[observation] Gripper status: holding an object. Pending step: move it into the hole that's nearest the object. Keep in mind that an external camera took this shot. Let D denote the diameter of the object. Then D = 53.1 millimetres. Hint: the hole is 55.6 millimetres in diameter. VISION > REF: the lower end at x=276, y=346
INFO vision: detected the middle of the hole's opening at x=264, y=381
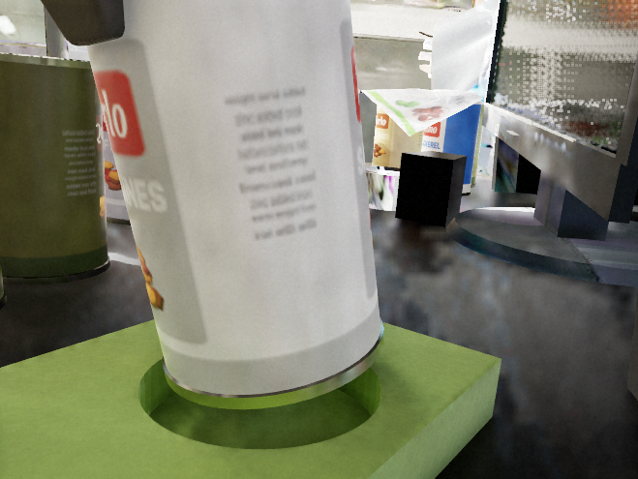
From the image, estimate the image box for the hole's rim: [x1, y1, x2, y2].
[138, 335, 382, 448]

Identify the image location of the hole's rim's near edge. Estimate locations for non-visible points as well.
x=260, y=449

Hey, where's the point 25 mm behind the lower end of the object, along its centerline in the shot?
x=260, y=251

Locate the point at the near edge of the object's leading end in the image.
x=276, y=406

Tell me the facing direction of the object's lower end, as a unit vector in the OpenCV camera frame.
[0.09, 0.92, 0.37]

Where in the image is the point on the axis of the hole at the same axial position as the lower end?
x=265, y=361

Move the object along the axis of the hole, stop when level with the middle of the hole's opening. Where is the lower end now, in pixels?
x=275, y=366

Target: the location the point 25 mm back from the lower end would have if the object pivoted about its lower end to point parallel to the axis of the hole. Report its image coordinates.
x=281, y=248

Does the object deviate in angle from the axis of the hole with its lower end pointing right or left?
Right

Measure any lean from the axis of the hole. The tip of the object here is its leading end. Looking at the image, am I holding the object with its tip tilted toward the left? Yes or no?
No

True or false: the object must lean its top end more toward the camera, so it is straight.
False

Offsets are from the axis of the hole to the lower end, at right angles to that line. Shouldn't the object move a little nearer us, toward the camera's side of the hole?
Yes

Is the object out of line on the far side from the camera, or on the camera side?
On the far side from the camera, 8 mm.
